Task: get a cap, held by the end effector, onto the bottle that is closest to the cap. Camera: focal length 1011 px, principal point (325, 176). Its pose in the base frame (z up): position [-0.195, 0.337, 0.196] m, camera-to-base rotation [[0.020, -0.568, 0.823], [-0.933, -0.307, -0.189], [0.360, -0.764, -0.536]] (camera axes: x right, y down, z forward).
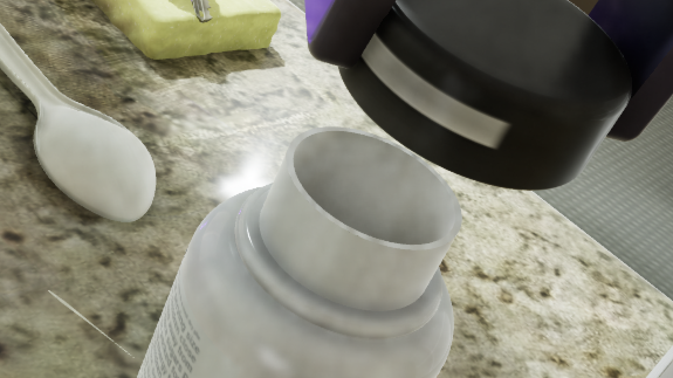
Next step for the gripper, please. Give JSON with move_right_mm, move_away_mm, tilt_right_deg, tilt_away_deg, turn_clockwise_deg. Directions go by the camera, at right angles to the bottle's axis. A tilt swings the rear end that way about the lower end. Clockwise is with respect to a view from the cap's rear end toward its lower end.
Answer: {"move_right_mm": -5.9, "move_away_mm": 8.1, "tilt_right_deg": 0, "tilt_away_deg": 3, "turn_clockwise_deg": 0}
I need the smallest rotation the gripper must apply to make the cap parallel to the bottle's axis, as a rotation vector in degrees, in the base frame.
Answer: [1, 3, 0]
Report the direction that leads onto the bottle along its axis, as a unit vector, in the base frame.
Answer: [0.00, 0.00, -1.00]
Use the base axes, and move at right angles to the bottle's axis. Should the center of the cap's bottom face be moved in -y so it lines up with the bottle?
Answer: No
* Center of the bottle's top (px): (375, 184)
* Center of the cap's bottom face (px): (462, 100)
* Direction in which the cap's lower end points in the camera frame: [-0.35, 0.74, 0.57]
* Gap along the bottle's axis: 24.7 mm
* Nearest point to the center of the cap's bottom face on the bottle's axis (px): (437, 62)
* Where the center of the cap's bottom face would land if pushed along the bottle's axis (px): (395, 224)
